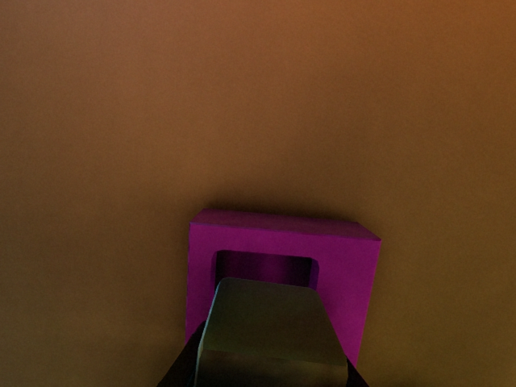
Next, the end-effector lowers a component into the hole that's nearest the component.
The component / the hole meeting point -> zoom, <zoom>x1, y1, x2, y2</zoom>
<zoom>150, 157, 380, 387</zoom>
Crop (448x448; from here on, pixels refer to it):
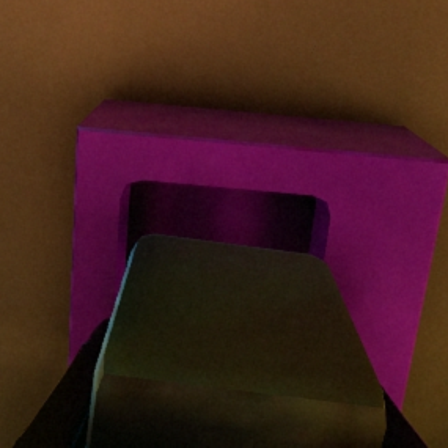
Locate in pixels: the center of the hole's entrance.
[217, 282]
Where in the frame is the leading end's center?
[218, 321]
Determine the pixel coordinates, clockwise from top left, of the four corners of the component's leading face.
[140, 228], [323, 252], [291, 407], [120, 386]
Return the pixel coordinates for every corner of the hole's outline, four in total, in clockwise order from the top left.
[121, 178], [333, 197], [305, 378], [110, 361]
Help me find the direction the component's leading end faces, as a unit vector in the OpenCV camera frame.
[0.00, -0.17, 0.98]
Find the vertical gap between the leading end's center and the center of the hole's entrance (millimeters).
4 mm
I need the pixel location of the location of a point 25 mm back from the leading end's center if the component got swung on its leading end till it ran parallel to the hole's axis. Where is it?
[220, 441]
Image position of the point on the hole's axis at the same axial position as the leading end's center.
[217, 294]
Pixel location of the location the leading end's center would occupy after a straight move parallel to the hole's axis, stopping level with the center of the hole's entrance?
[218, 309]
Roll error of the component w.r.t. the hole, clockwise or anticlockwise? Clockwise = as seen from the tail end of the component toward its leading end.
clockwise
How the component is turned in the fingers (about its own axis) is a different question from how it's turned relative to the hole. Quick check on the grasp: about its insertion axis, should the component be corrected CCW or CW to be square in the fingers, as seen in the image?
CCW
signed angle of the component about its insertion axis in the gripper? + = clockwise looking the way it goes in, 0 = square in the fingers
+9°
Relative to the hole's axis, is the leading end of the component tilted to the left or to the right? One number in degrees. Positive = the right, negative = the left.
-1
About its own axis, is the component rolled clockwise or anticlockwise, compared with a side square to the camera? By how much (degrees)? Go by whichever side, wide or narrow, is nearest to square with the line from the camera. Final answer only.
clockwise, 10°
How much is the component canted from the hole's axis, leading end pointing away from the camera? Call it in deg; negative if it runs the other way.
0
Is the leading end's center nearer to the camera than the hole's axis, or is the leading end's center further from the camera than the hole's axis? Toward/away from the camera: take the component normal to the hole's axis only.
further
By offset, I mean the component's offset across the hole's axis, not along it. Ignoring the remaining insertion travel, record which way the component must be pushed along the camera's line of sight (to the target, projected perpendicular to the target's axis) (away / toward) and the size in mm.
Toward, 7 mm
